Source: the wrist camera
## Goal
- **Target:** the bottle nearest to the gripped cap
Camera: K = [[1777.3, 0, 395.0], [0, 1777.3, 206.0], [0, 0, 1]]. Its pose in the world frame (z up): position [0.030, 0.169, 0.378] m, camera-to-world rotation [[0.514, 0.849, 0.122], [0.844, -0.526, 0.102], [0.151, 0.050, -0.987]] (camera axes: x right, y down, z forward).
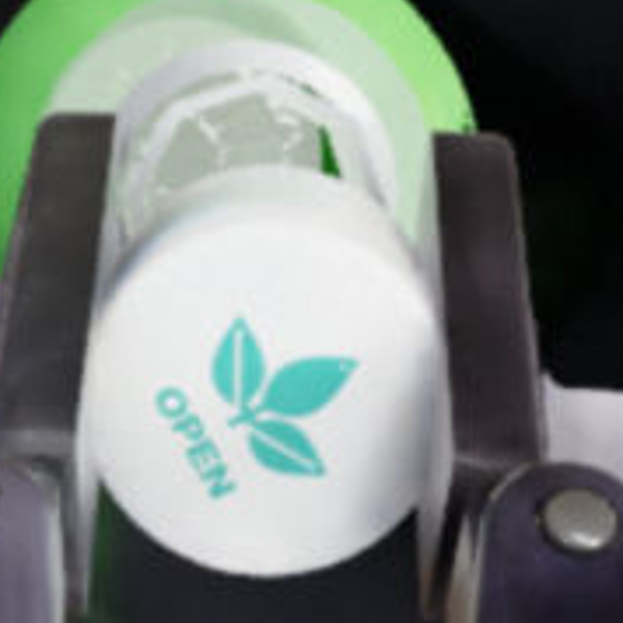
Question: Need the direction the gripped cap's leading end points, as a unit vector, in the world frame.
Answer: [-0.11, 0.16, -0.98]
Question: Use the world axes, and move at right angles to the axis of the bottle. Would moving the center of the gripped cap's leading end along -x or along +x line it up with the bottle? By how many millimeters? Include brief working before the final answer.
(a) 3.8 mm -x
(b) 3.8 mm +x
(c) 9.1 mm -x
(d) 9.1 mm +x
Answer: Move right ≈ -0.2 mm, along [0.52, 0.85, 0.00]
Move down in the image ≈ -10.6 mm, along [0.85, -0.52, 0.00]
x: -0.2 × 0.52 + -10.6 × 0.85 = -9.1 mm
Final answer: c
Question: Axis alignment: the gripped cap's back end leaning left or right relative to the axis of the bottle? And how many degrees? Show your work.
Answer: Leading end at (269, 326)
20 mm back along its center line: (269, 401)
If it were straight, that would be at (289, 356)
The difference has a component of 20.0 px left
At about 12.78 px/mm, that's 20.0 / 12.78 = 1.6 mm
Its back end leans asin(1.6 / 20) = 5° that way, so its leading end points right
Final answer: left, 5°
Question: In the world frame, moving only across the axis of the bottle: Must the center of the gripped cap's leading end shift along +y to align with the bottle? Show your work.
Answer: Move right ≈ -0.2 mm, along [0.52, 0.85, 0.00]
Move down in the image ≈ -10.6 mm, along [0.85, -0.52, 0.00]
y: -0.2 × 0.85 + -10.6 × -0.52 = 5.3 mm
Final answer: yes
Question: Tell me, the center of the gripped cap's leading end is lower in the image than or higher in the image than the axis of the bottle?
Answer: lower
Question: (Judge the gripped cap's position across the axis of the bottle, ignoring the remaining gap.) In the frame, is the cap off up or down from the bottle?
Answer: down
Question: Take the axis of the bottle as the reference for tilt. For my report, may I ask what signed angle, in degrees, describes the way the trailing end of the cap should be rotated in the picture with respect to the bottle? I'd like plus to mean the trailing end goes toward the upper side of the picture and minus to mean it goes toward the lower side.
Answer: +10°
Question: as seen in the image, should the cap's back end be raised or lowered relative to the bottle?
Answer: it should be raised.
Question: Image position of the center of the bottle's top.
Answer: (258, 203)
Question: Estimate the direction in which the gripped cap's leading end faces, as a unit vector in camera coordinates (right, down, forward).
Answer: [-0.07, -0.23, 0.97]
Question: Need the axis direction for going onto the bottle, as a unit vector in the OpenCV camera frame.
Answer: [-0.15, -0.05, 0.99]
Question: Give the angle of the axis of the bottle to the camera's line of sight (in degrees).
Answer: 5°
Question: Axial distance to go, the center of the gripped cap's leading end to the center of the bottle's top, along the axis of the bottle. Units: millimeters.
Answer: Can't tell exactly when looking along the axis: about 0 to 13 mm. A side view would settle it.
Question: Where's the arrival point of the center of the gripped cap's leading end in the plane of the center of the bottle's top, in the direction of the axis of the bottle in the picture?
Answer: (261, 316)
